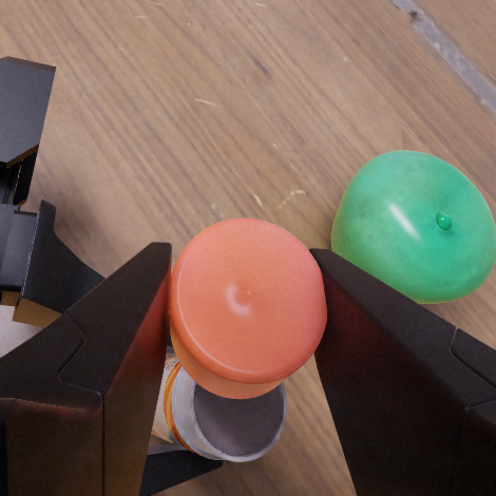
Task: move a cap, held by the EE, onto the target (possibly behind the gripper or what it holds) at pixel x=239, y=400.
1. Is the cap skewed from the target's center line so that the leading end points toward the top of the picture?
No
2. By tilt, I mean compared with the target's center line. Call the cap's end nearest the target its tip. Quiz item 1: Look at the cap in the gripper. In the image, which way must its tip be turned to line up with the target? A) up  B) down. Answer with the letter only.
A
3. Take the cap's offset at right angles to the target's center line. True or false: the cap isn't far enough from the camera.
True
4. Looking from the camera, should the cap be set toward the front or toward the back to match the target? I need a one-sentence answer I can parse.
It should be set toward the back.
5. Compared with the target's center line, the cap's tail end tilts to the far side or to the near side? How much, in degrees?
Near side, 11 degrees
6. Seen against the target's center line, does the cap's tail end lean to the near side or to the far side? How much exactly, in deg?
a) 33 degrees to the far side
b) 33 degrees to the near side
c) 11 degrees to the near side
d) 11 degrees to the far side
c
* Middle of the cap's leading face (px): (236, 322)
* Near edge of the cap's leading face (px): (170, 333)
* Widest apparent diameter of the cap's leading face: 144 px
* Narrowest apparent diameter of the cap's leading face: 131 px
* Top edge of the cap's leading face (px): (225, 257)
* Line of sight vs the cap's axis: 12 degrees
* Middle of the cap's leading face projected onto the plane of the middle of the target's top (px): (203, 335)
